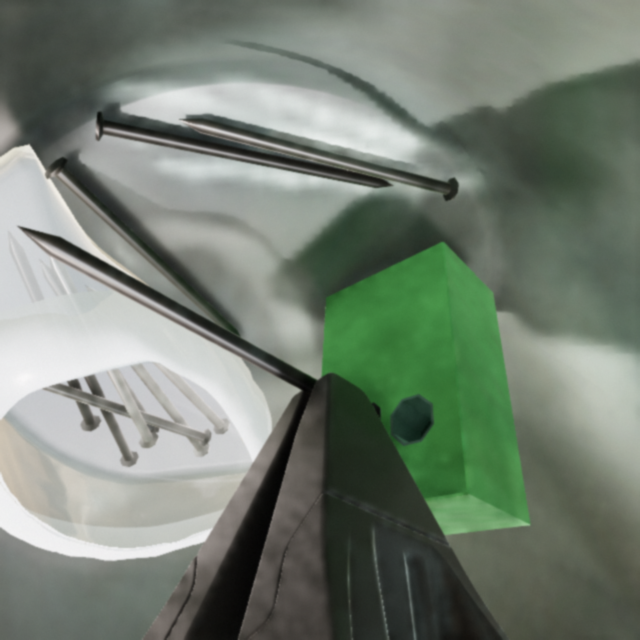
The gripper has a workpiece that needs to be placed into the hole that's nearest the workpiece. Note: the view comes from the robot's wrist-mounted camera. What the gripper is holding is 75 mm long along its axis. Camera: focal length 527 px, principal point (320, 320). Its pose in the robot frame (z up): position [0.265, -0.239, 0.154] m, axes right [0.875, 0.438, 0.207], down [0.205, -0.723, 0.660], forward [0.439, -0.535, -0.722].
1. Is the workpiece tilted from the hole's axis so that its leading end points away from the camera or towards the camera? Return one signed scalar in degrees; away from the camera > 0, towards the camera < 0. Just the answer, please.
-5

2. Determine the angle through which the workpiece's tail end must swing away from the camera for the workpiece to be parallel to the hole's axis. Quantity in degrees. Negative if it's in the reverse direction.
-5

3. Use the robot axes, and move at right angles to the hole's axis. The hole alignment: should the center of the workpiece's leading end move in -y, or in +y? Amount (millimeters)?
+y, 3 mm

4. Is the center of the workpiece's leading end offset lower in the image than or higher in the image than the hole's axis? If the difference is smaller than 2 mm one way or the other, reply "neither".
lower

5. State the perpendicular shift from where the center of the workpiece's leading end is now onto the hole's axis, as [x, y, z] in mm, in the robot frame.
[1.0, 2.7, -3.4]

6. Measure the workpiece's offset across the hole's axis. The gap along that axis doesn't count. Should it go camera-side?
No.

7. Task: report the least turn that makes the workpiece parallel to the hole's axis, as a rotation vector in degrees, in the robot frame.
[1, 4, -3]

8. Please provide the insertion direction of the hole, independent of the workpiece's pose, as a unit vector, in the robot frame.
[0.94, -0.35, 0.00]
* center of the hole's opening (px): (411, 419)
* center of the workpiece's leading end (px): (371, 418)
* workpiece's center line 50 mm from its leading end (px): (170, 308)
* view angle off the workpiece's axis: 48°
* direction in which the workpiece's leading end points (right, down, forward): [0.72, 0.46, 0.52]

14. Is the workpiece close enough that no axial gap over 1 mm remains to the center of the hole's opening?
no
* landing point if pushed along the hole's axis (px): (406, 437)
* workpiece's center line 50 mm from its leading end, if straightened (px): (180, 312)
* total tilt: 5°
